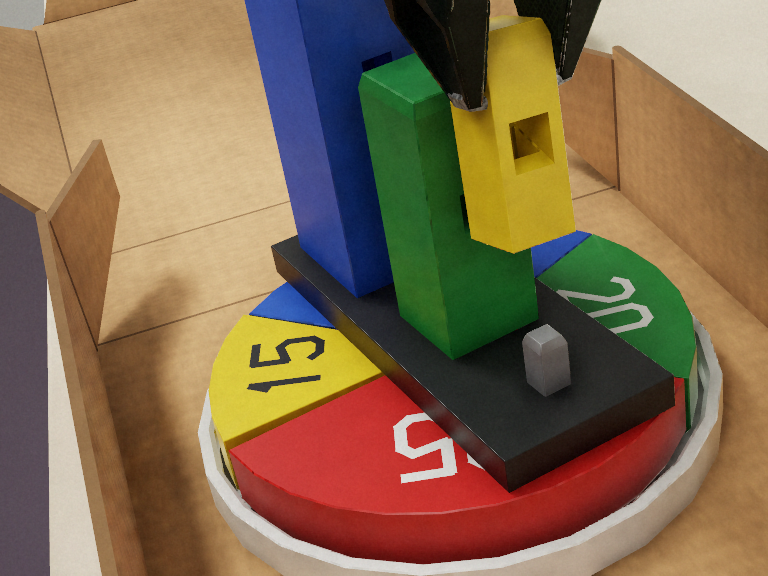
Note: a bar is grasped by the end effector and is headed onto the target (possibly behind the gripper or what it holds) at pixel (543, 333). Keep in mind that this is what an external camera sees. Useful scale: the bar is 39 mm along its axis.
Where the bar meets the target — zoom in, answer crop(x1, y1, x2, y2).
crop(338, 0, 768, 430)
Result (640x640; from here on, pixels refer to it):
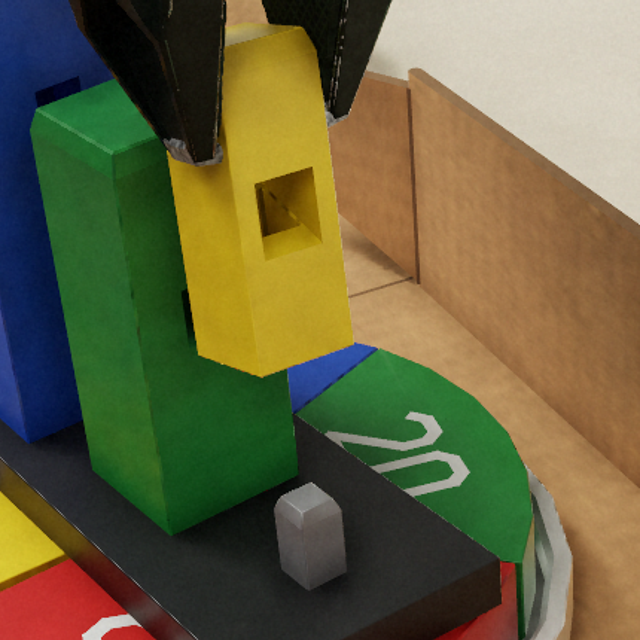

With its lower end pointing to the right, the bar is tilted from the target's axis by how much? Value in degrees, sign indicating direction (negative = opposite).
+1

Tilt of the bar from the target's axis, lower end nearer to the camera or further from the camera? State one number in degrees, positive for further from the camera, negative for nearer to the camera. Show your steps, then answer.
If it were straight, the bar would be seen about 59° from end-on
It's seen about 72° from end-on
Its upper end leans 72 - 59 = 13° further from the camera, so its lower end points nearer to the camera
=> -13

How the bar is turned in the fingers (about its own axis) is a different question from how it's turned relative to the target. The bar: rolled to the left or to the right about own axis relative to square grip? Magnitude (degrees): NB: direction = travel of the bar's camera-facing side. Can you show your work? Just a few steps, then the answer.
Across its lower end, its midline runs from (228, 367) to (322, 334)
Square in the fingers, that would run from (226, 366) to (323, 335)
So it's rolled about 2° to the right
=> Right, 2°

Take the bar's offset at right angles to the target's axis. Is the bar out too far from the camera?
No

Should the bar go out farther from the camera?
Yes

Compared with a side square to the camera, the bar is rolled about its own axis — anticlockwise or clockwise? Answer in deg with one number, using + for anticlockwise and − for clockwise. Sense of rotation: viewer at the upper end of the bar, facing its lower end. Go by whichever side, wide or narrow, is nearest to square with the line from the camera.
+32

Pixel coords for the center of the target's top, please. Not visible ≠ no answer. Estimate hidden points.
(305, 496)

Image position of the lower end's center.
(275, 350)

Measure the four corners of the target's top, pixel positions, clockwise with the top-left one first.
(274, 495), (311, 478), (337, 497), (300, 515)

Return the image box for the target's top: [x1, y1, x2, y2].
[274, 478, 337, 515]

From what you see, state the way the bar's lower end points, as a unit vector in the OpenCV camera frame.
[0.17, 0.93, 0.33]

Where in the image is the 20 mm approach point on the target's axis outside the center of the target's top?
(291, 366)

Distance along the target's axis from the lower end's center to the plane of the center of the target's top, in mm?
23.6 mm

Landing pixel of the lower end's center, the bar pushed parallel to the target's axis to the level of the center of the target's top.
(293, 506)

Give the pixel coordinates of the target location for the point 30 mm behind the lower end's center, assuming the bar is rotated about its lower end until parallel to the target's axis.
(249, 127)
